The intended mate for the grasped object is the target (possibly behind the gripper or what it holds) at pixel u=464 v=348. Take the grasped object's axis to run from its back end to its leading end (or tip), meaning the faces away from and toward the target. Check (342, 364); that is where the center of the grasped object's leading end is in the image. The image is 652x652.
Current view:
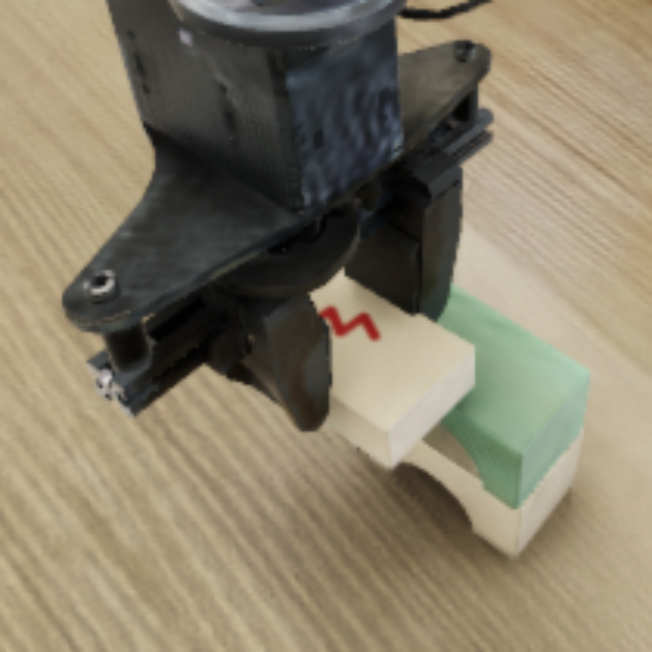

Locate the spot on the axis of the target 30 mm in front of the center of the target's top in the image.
(467, 273)

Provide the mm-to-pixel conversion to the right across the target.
3.9

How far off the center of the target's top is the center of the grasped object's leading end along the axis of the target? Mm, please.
2 mm

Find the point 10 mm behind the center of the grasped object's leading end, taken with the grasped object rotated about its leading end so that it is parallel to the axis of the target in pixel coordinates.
(340, 340)

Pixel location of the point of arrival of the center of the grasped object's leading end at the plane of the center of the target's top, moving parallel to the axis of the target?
(343, 370)

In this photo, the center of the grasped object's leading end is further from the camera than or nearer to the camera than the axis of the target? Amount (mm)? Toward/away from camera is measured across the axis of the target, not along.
nearer, 4 mm

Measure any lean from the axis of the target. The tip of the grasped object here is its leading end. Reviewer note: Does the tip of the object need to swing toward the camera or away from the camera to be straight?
The tip needs to swing 3° away from the camera.

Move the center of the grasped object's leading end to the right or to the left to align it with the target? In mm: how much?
right, 30 mm

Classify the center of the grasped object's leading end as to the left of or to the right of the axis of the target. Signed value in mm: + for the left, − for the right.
+30

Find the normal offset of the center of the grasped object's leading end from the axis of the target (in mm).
30 mm
